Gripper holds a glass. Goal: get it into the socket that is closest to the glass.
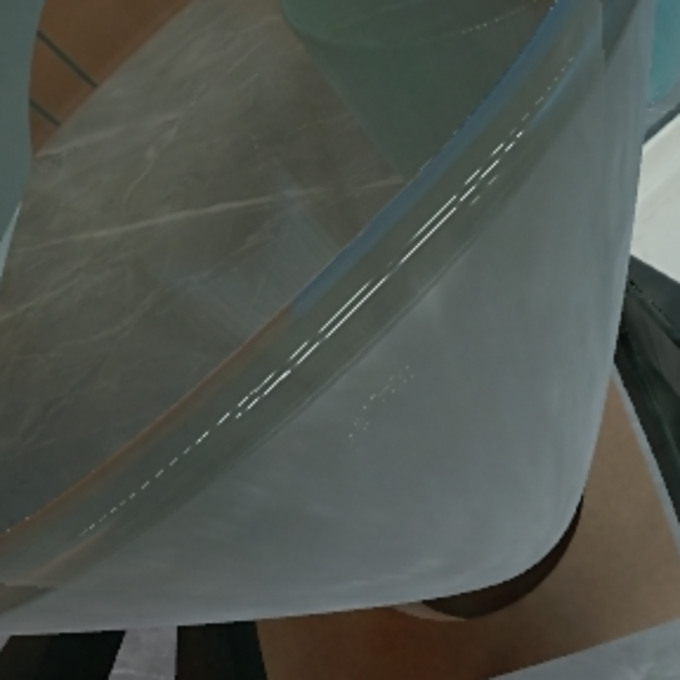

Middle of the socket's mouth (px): (448, 484)
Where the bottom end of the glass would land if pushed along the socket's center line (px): (468, 474)
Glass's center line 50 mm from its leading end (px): (402, 402)
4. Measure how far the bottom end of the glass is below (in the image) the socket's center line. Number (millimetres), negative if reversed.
-2.5
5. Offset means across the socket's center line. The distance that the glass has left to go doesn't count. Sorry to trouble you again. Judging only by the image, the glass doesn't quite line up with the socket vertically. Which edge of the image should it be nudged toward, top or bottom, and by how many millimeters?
Bottom, 2.5 mm
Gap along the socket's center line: 6.1 mm
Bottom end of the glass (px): (463, 468)
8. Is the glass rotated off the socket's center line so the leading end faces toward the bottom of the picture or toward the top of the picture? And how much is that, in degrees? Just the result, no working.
Down, 1°
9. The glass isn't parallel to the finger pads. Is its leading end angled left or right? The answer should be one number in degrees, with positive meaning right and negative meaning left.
0
